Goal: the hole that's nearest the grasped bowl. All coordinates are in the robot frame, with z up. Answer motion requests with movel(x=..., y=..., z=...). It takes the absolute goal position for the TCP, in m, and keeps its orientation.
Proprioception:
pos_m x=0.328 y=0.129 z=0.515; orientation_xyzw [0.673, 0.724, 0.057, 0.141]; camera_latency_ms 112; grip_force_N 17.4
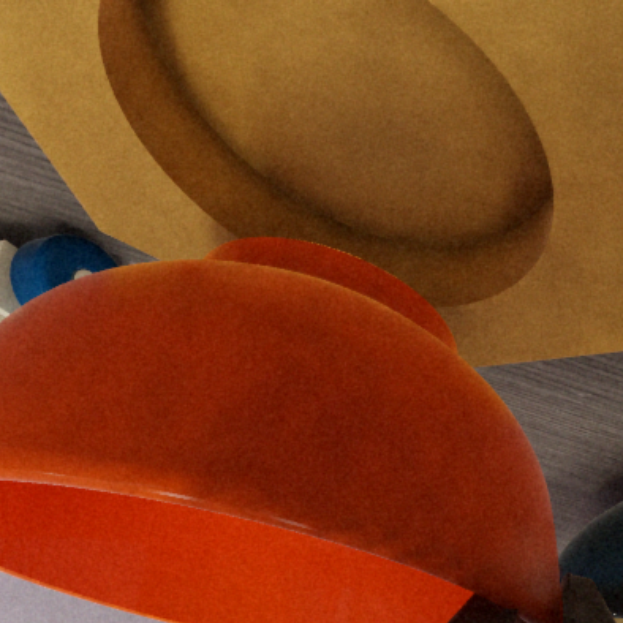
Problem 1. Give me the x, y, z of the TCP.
x=0.328 y=0.129 z=0.515
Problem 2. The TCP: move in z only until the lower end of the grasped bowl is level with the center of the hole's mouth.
movel(x=0.328, y=0.129, z=0.494)
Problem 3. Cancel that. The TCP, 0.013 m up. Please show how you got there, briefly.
Now at x=0.328 y=0.129 z=0.515
Move by x=0.000 y=0.000 z=0.013
x: 0.328 + 0.000 = 0.328
y: 0.129 + 0.000 = 0.129
z: 0.515 + 0.013 = 0.528
So: movel(x=0.328, y=0.129, z=0.528)
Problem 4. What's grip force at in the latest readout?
17.4 N
